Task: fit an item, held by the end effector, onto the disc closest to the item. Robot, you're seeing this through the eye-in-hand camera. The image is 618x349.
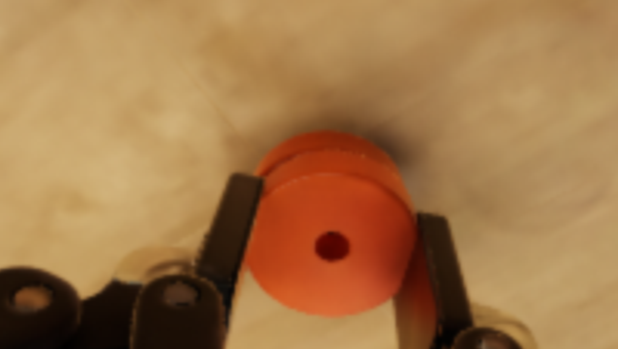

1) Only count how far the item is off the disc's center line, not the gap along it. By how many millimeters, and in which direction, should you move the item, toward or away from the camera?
2 mm away from the camera

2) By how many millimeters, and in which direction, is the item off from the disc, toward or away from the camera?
2 mm toward the camera

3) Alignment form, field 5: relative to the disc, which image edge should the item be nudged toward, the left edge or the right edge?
Left edge
